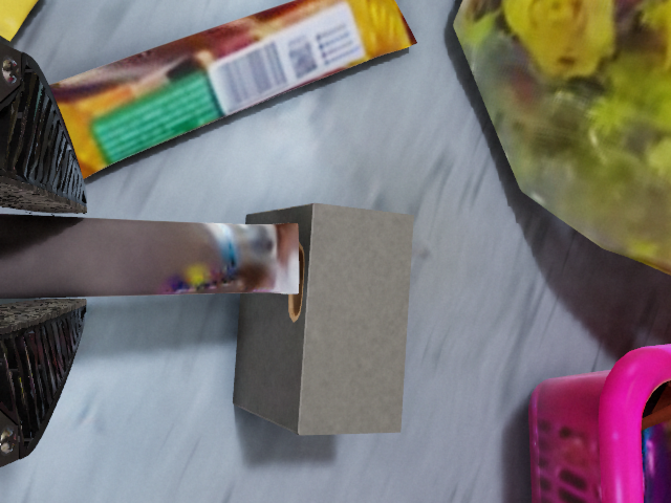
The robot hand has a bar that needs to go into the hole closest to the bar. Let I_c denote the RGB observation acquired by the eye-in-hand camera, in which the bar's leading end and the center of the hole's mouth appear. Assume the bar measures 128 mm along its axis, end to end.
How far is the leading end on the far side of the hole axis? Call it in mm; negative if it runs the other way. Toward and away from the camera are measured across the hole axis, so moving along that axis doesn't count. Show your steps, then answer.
Leading end at (298, 258), hole at (296, 282)
Gap along the axis ≈ 2.8 mm
Pushed straight in, it lands at (306, 259)
Its miss has a component of 8.5 px to the near side
Scale that way ≈ 1.31 px/mm
Offset = 8.5 / 1.31 = 6.5 mm
So: -6.5

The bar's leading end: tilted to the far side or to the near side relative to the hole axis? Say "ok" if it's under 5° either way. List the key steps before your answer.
If it were straight, the bar would be seen about 66° from end-on
It's seen about 53° from end-on
Its back end leans 66 - 53 = 13° to the near side, so its leading end points to the far side
So: Far side

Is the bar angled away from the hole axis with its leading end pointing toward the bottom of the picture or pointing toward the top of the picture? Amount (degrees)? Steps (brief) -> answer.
Leading end at (298, 258)
50 mm back along its center line: (152, 257)
If it were straight, that would be at (139, 244)
The difference has a component of 11.7 px toward the bottom of the picture
At about 3.57 px/mm, that's 11.7 / 3.57 = 3.3 mm
Its back end leans asin(3.3 / 50) = 4° that way, so its leading end points toward the top of the picture
So: Up, 4°
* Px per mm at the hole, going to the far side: 1.3
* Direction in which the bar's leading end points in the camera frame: [0.77, 0.01, 0.64]
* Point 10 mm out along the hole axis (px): (267, 280)
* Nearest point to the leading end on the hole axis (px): (288, 281)
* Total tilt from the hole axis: 13°
